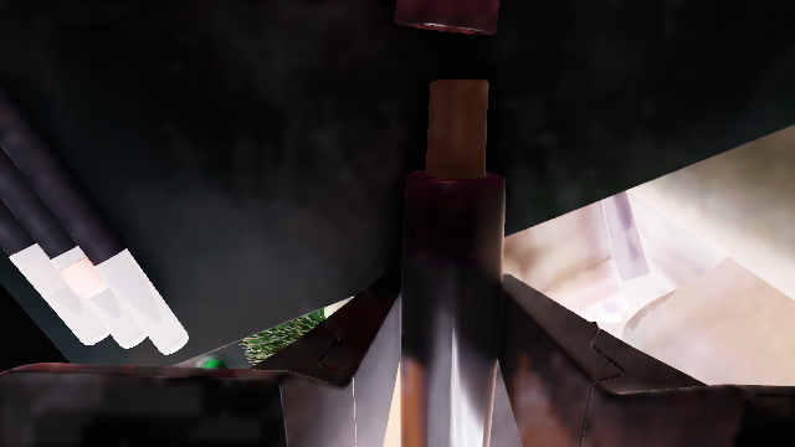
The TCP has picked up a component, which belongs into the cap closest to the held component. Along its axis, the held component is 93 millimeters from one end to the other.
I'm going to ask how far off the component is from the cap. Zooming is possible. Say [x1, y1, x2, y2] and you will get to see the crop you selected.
[270, 0, 610, 340]
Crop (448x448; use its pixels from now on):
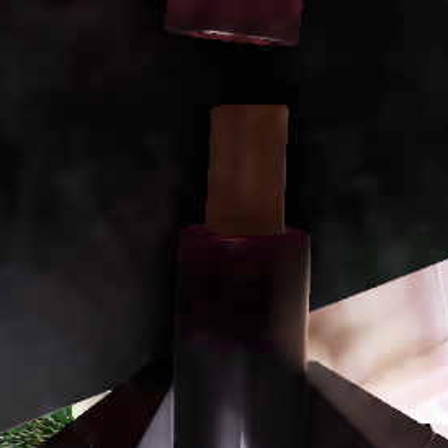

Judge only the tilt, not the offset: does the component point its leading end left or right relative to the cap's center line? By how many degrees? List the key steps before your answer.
Leading end at (249, 105)
50 mm back along its center line: (237, 402)
If it were straight, that would be at (205, 388)
The difference has a component of 33.1 px right
At about 5.54 px/mm, that's 33.1 / 5.54 = 6.0 mm
Its rear end leans asin(6.0 / 50) = 7° that way, so its leading end points left
Answer: left, 7°

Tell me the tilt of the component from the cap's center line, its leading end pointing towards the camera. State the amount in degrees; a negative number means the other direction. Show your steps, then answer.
Leading end at (249, 105)
50 mm back along its center line: (237, 402)
If it were straight, that would be at (205, 388)
The difference has a component of 11.5 px closer to the camera
At about 2.84 px/mm, that's 11.5 / 2.84 = 4.0 mm
Its rear end leans asin(4.0 / 50) = 5° that way, so its leading end points farther from the camera
Answer: -5

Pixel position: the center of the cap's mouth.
(230, 38)

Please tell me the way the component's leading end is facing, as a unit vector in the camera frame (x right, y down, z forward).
[0.00, -0.96, -0.27]

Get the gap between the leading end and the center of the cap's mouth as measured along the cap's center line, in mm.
8.9 mm

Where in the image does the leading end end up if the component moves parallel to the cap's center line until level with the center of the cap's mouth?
(259, 42)
